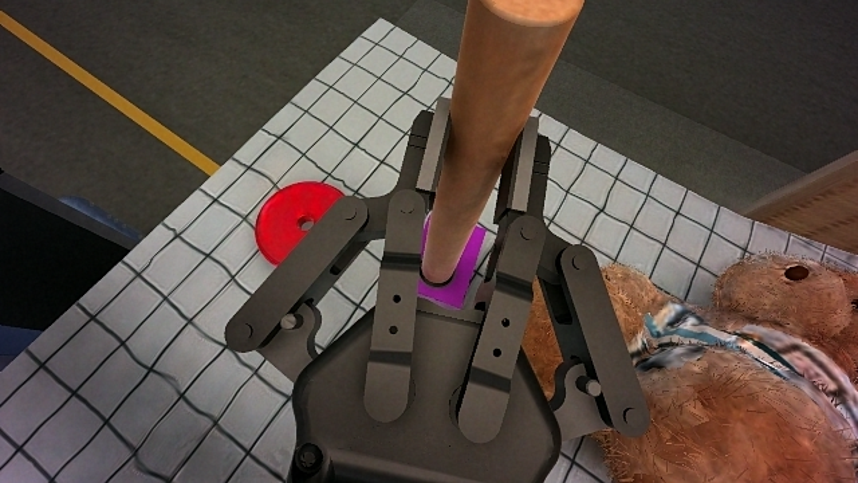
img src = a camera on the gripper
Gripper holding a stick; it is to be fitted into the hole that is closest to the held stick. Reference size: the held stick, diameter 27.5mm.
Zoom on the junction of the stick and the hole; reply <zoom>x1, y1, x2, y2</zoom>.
<zoom>370, 180, 510, 320</zoom>
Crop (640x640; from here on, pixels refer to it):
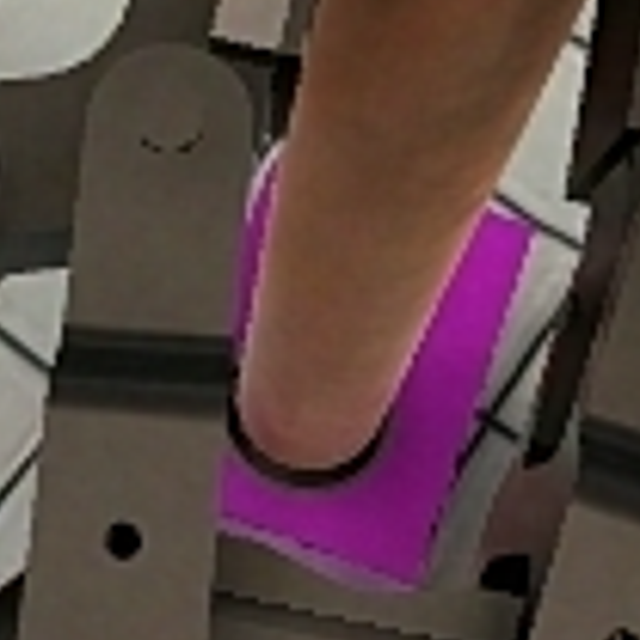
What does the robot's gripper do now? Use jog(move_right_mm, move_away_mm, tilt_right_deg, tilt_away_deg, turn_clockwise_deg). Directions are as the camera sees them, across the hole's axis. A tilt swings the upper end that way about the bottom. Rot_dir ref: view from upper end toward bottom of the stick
jog(0.0, -0.4, -1, 0, 0)
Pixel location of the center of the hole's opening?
[307, 408]
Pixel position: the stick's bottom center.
[309, 401]
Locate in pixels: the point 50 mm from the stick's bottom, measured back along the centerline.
[338, 312]
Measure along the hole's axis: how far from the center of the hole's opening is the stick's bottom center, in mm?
Hard to tell from this far: probably 0 to 27 mm. A closer look would help.
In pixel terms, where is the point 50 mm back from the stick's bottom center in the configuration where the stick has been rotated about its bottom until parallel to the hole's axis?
[334, 308]
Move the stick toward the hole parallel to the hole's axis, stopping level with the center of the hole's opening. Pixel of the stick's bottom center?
[307, 406]
